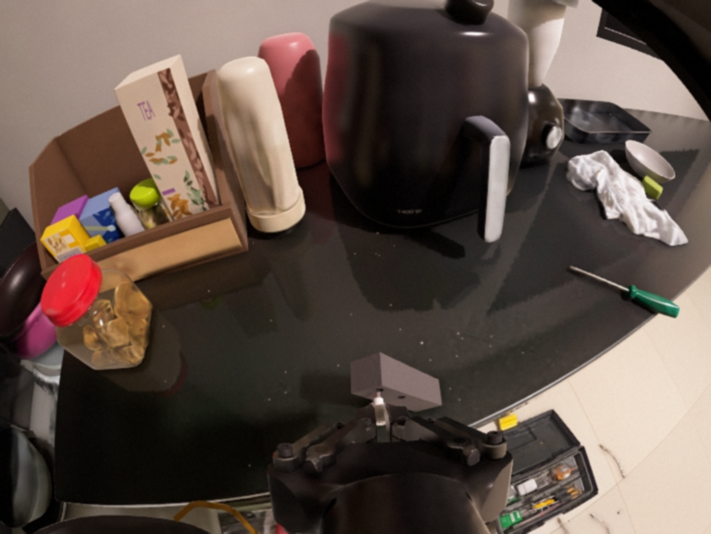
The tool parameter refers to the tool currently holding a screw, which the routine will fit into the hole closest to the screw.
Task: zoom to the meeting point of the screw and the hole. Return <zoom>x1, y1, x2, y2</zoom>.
<zoom>320, 350, 420, 450</zoom>
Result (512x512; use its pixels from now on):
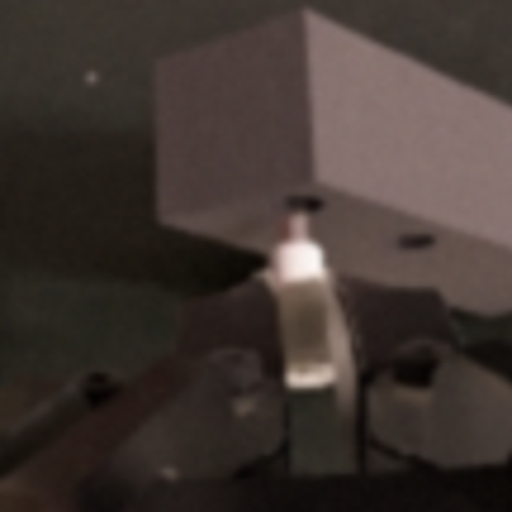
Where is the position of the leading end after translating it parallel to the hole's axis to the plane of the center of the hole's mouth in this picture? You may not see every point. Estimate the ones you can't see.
(292, 206)
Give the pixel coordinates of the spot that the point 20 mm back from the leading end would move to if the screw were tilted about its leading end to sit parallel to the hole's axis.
(300, 356)
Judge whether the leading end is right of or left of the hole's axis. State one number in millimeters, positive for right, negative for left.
-0.3
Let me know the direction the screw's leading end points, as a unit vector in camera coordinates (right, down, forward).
[-0.02, -0.70, 0.72]
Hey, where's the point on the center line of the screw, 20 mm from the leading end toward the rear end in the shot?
(301, 351)
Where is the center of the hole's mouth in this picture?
(295, 206)
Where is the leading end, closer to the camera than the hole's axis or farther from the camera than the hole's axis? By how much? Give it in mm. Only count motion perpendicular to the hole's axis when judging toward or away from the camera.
Hard to tell from this view: somewhere between 8.0 mm closer and 3.0 mm farther. A closer look or another angle would help.
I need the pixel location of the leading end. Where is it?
(293, 217)
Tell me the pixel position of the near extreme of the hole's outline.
(294, 197)
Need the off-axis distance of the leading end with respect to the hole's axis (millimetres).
0.4 mm
